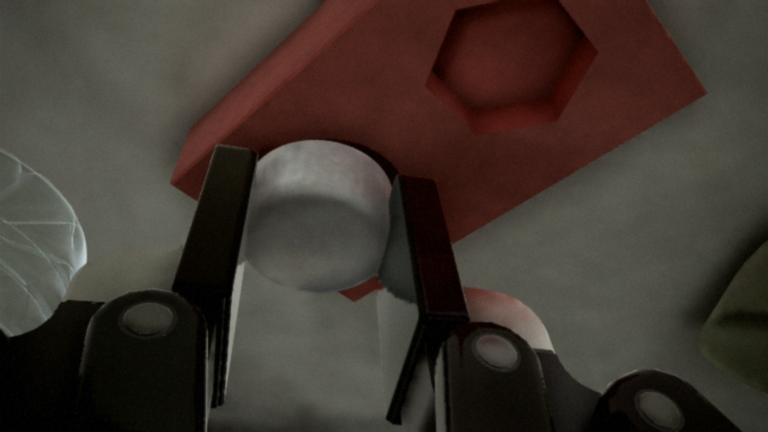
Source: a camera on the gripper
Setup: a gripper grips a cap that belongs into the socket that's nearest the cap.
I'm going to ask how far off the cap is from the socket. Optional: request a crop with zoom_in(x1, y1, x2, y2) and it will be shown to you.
zoom_in(170, 20, 440, 290)
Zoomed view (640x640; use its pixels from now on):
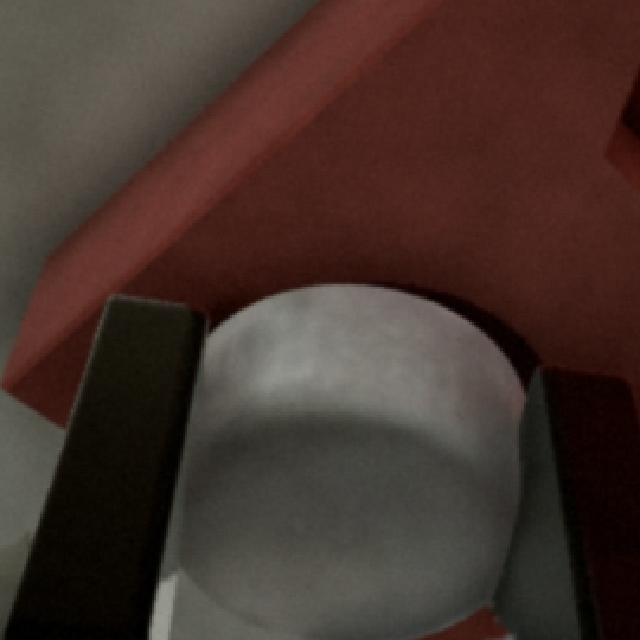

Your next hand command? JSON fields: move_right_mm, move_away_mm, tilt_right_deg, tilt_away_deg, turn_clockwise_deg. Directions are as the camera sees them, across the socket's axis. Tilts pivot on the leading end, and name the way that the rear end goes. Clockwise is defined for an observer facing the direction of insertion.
{"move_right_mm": 2.4, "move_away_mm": 4.3, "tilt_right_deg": 0, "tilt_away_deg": 0, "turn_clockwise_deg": 0}

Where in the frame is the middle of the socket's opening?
(385, 419)

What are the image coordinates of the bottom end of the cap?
(355, 421)

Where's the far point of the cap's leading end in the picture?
(345, 538)

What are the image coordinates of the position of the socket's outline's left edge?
(210, 401)

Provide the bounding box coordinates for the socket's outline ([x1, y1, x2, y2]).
[212, 282, 557, 536]

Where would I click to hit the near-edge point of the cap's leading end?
(368, 285)

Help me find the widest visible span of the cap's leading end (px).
347

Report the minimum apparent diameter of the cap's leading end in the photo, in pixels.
251

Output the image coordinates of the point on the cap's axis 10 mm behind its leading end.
(345, 512)

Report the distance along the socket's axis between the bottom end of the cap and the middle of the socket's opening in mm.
5.2 mm

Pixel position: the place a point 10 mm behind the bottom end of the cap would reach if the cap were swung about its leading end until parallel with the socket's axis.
(345, 512)

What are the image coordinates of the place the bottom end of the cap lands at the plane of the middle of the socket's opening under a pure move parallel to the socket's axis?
(360, 378)

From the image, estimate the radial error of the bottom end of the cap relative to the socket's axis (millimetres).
4.9
